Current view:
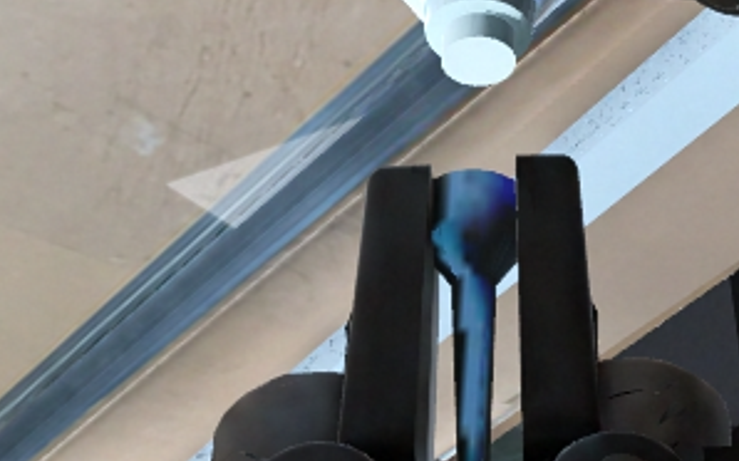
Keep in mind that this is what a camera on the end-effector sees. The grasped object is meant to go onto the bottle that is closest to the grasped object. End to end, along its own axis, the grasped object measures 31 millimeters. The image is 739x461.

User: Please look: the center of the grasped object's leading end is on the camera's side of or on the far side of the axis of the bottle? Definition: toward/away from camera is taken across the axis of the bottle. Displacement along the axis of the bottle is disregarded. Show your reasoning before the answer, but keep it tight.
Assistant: Leading end at (473, 204), bottle at (478, 61)
Gap along the axis ≈ 19.0 mm
Pushed straight on, it lands at (476, 72)
Its miss has a component of 10.6 px away from the camera
Scale that way ≈ 5.44 px/mm
Offset = 10.6 / 5.44 = 1.9 mm
So: Far side
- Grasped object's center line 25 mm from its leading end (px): (469, 420)
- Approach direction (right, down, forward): [-0.02, -0.68, 0.73]
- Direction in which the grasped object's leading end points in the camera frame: [-0.02, -0.70, 0.72]
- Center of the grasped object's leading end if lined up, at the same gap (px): (476, 193)
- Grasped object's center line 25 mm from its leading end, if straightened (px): (470, 418)
